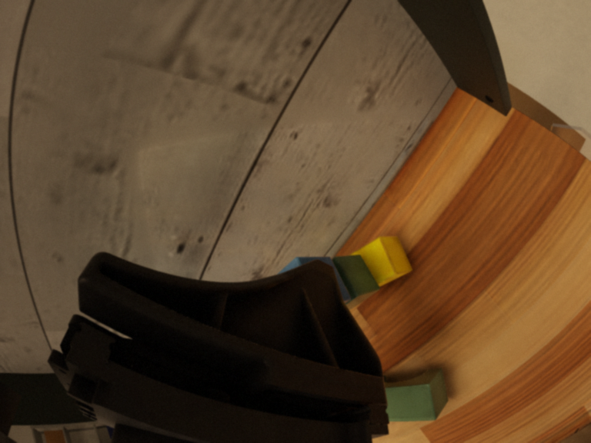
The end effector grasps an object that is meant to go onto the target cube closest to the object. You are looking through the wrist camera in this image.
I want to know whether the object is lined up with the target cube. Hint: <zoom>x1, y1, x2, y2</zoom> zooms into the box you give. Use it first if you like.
<zoom>260, 240, 380, 360</zoom>
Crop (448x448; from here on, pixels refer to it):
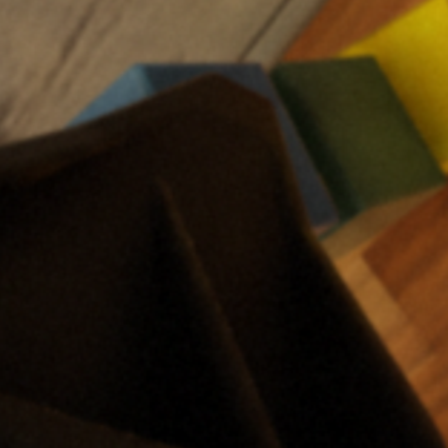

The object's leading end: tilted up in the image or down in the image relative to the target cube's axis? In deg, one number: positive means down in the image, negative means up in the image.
2

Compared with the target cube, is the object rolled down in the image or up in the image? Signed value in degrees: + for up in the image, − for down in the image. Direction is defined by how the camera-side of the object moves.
-2

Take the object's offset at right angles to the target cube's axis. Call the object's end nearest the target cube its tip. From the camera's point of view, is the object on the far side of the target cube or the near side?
The near side

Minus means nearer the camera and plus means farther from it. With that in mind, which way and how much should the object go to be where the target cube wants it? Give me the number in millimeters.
+1.6 mm

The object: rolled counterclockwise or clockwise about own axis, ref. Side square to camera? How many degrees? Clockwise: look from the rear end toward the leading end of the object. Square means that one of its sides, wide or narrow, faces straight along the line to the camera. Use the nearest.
Counterclockwise, 22°

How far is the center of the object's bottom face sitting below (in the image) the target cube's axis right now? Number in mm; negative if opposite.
0.0

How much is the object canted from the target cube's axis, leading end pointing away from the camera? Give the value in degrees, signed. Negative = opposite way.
1
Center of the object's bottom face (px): (242,181)
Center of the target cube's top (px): (264,177)
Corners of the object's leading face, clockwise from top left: (154,148), (263,58), (344,219), (222,297)
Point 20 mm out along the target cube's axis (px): (183,193)
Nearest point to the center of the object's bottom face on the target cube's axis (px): (235,183)
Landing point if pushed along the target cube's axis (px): (271,176)
